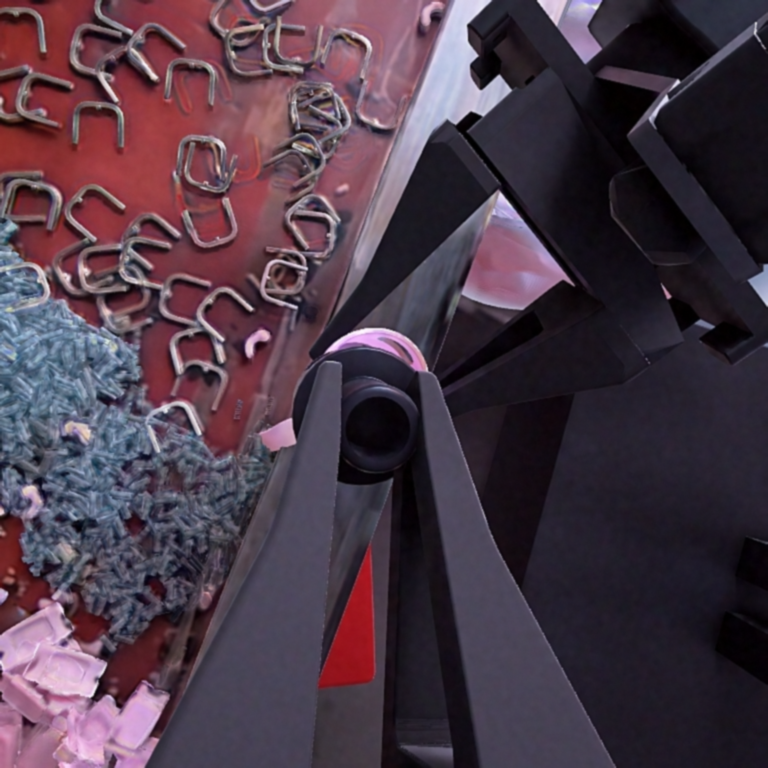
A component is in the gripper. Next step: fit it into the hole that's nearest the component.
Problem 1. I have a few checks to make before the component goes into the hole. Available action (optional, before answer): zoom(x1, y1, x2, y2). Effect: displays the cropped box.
zoom(210, 240, 530, 560)
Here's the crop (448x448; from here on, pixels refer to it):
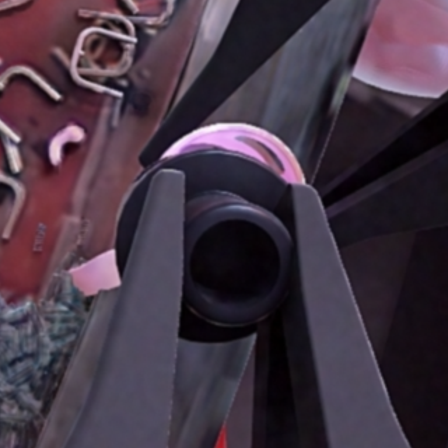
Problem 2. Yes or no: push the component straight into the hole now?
No. Move the component 8.8 mm right and 4.5 mm up in the image. Then guide it straight in.
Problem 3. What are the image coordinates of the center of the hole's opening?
(230, 201)
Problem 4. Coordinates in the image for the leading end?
(194, 230)
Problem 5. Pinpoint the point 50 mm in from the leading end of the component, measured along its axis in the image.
(232, 262)
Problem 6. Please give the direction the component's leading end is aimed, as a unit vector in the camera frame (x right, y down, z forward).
[-0.14, -0.04, 0.99]
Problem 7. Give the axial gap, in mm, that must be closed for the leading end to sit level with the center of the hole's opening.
Can't tell exactly when looking along the axis: roughly 7 to 25 mm. A look from the side would help.
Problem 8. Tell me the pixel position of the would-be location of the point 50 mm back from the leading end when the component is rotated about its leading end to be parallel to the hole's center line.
(233, 255)
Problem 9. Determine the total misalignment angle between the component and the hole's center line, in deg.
1 degree
